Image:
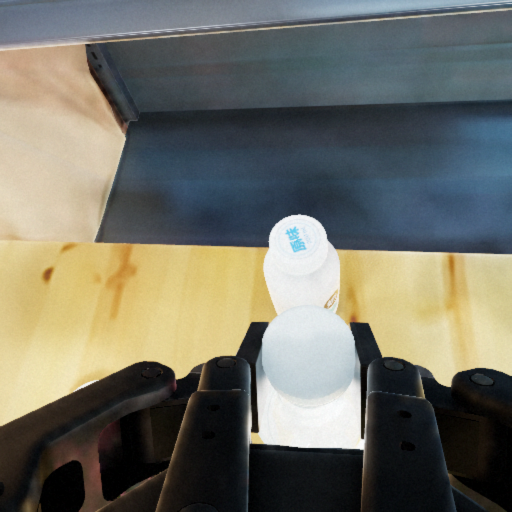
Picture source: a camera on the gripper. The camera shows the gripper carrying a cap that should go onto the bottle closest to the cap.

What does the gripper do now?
Move the cap 2.3 mm left and 0.6 mm toward the bottom of the picture. Then slide it straight on.
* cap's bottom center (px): (309, 360)
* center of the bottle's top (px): (306, 378)
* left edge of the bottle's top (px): (275, 379)
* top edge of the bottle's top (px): (305, 347)
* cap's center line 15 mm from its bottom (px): (307, 348)

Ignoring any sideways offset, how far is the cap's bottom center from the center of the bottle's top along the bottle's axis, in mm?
Can't tell exactly from nearly end-on: probably 21 to 40 mm. A look from the side would help.
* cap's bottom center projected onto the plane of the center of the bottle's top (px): (312, 376)
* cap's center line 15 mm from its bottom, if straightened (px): (307, 349)
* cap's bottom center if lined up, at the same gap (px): (302, 362)
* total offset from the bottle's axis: 2.4 mm
